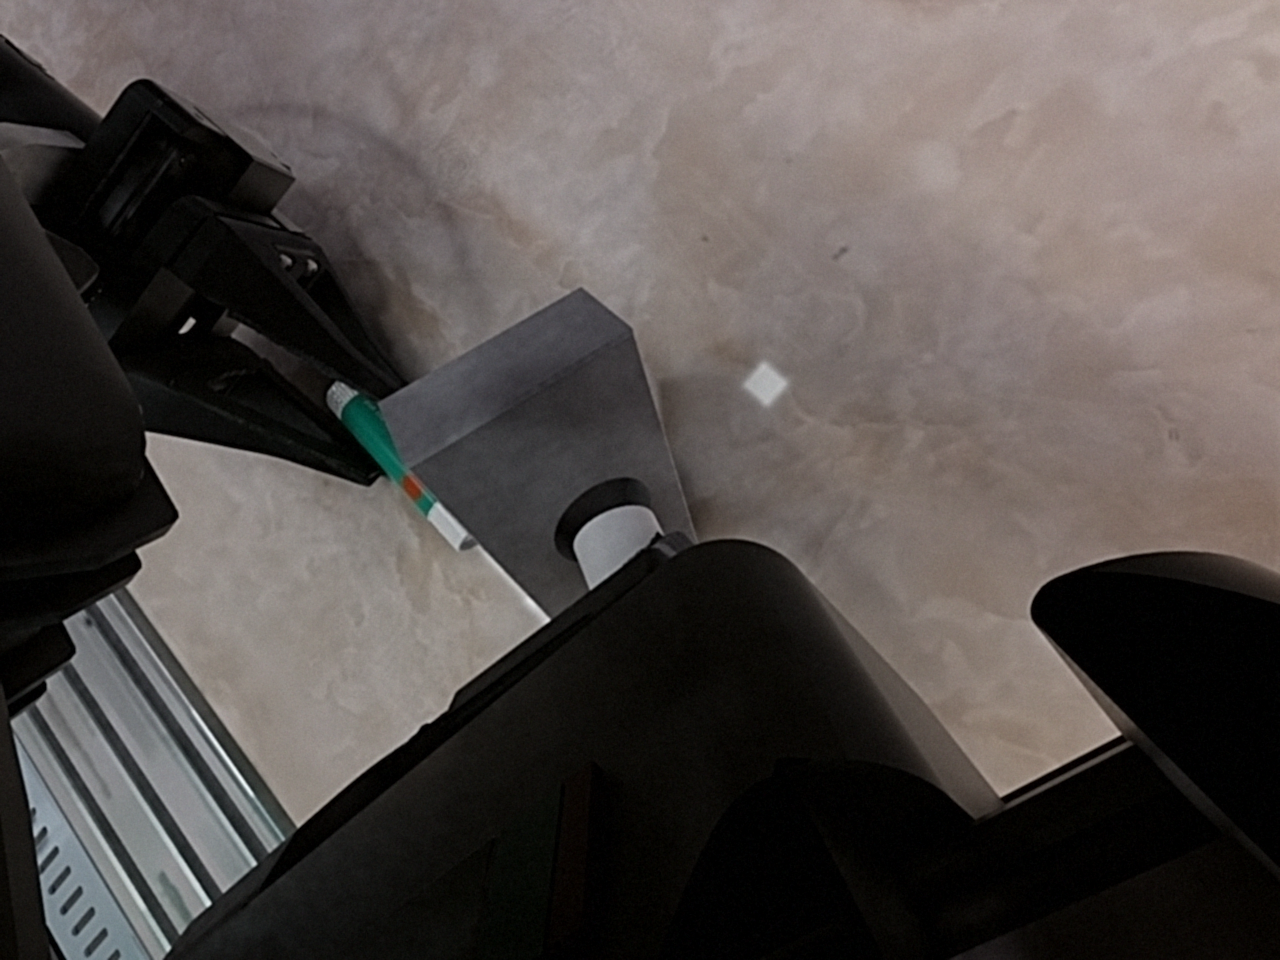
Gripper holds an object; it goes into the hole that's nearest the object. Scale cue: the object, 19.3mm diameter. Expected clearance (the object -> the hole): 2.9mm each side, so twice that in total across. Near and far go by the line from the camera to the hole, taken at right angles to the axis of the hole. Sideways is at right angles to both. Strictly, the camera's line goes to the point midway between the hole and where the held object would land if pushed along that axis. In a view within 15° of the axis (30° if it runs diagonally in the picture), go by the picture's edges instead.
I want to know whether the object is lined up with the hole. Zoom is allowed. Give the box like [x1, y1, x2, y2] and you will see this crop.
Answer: [480, 420, 660, 600]
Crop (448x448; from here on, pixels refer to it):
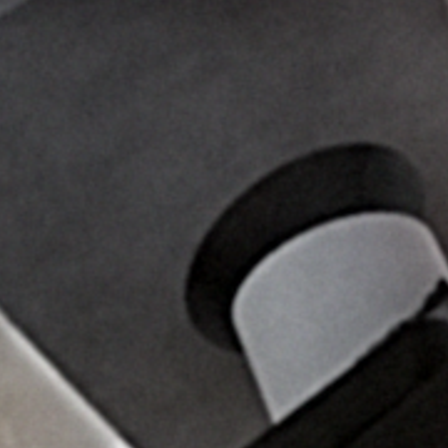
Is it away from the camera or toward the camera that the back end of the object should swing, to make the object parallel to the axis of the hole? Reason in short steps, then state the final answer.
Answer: If it were straight, the object would be seen about 55° from end-on
It's seen about 59° from end-on
Its back end leans 59 - 55 = 4° away from the camera, so its leading end points toward the camera
Answer: Toward
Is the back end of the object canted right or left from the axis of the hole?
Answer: Left
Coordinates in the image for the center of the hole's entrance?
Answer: [310, 252]
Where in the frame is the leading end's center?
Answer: [336, 283]
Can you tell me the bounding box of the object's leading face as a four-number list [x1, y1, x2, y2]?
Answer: [233, 213, 434, 347]
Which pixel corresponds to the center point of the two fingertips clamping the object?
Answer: [428, 413]
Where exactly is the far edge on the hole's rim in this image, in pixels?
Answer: [355, 313]
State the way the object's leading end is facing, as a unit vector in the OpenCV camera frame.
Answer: [-0.38, -0.73, 0.57]
